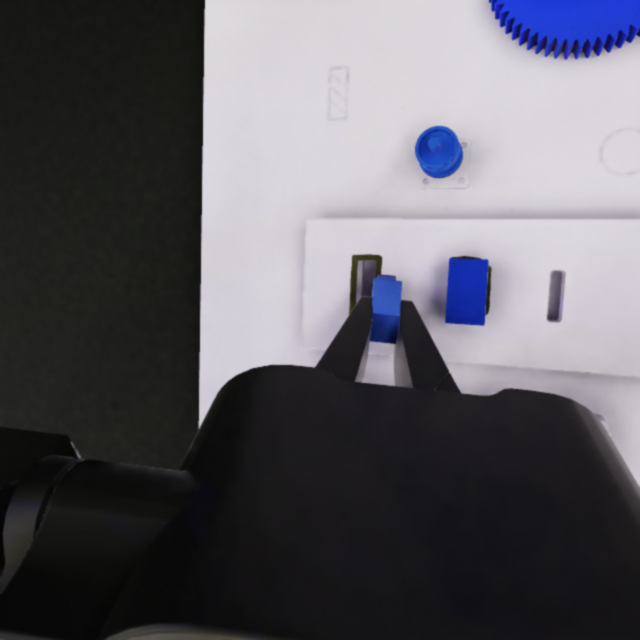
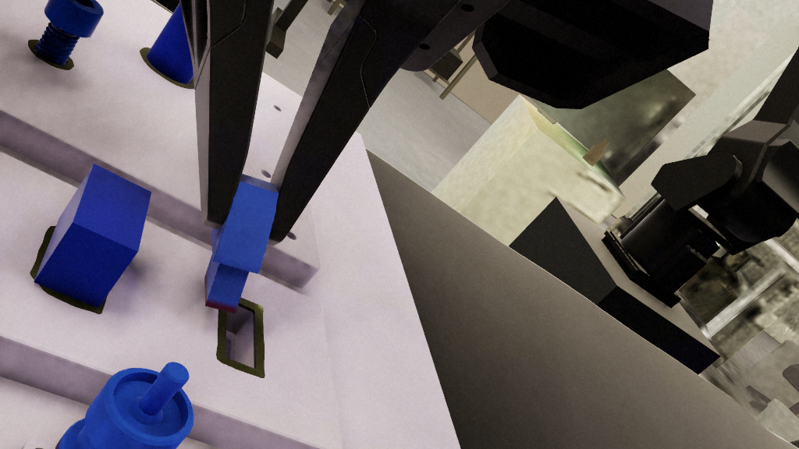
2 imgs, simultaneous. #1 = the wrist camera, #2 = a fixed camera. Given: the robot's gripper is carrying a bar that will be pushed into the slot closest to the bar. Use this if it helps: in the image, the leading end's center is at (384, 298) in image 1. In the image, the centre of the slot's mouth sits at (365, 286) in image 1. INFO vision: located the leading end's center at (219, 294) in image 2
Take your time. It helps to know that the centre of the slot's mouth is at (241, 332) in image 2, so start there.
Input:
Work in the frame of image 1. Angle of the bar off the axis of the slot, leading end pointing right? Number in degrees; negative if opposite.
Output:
-11

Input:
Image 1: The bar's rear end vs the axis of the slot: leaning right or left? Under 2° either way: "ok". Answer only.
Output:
right

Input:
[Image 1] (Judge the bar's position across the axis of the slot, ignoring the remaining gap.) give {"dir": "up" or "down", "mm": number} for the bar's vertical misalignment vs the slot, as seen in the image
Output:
{"dir": "down", "mm": 4.3}

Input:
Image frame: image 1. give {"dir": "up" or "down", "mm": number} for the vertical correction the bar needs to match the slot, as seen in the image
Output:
{"dir": "up", "mm": 4.3}

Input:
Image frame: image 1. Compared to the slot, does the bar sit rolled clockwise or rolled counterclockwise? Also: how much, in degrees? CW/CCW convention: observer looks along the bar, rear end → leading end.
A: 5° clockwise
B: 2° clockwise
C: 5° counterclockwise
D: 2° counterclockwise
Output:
A

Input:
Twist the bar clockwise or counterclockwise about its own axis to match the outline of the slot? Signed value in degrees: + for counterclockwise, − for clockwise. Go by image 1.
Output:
5

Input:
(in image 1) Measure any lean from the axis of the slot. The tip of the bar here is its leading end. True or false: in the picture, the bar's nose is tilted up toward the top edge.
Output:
True

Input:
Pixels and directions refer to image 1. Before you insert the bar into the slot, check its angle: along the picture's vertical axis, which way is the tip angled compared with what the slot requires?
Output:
Up

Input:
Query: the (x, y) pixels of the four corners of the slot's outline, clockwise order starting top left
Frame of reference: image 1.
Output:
(357, 259), (376, 260), (374, 312), (354, 311)

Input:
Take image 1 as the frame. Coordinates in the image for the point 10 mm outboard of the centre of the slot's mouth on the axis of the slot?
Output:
(358, 286)

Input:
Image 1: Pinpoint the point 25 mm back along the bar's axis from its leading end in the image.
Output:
(384, 326)

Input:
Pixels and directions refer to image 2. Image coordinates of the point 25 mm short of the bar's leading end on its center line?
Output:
(256, 188)

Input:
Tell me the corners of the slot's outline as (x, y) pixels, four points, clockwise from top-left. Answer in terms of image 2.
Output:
(227, 297), (255, 310), (256, 369), (225, 357)

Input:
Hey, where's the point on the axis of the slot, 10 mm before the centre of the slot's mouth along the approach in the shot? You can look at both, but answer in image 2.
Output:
(266, 301)

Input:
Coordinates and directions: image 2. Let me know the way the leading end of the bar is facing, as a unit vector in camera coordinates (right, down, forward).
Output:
[-0.36, 0.92, 0.16]

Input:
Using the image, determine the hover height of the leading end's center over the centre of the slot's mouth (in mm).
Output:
3.9 mm

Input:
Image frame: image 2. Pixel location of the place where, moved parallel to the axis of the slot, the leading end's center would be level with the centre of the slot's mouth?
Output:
(209, 306)

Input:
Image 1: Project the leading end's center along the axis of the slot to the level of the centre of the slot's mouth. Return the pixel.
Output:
(386, 298)

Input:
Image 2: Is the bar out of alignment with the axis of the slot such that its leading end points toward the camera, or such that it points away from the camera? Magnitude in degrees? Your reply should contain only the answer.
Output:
toward, 13°

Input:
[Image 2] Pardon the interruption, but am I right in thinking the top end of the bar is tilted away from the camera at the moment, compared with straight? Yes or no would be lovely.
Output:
Yes

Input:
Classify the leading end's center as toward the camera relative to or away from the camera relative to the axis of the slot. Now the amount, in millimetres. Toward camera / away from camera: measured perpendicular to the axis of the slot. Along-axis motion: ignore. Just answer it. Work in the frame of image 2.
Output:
away, 0.5 mm
